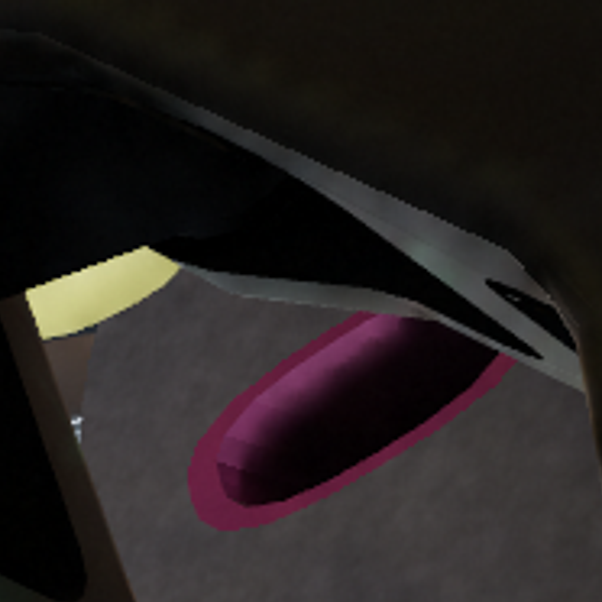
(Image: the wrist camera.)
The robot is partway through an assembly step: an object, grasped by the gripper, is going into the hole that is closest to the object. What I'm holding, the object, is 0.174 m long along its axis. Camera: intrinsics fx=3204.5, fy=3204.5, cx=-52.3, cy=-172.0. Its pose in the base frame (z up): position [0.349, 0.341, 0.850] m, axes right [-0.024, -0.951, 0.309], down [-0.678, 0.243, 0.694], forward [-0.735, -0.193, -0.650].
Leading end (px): (122, 294)
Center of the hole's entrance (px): (358, 394)
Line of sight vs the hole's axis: 38 deg
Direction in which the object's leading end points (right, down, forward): [0.55, 0.46, 0.70]
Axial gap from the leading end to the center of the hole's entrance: 22 mm
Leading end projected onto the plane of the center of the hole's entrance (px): (326, 365)
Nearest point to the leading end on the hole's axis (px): (153, 324)
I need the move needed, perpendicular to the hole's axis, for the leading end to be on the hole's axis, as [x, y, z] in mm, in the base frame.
[0.9, -0.9, 3.3]
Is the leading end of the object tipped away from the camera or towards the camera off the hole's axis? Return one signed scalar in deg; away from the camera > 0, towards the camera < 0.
6
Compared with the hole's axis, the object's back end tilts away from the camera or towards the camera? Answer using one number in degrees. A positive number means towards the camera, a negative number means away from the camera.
6
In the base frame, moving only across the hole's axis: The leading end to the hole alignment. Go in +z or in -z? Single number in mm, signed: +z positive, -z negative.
3
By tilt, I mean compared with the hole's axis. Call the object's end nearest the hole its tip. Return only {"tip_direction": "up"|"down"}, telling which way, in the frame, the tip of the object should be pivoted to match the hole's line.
{"tip_direction": "up"}
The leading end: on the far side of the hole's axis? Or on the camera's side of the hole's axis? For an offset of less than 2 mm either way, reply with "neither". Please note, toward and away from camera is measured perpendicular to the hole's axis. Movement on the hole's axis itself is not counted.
Far side
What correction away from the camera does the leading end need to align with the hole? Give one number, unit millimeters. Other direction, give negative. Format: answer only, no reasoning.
-3
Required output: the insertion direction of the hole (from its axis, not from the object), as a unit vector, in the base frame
[-0.72, -0.69, 0.00]
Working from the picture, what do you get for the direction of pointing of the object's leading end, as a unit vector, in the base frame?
[-0.84, -0.54, 0.03]
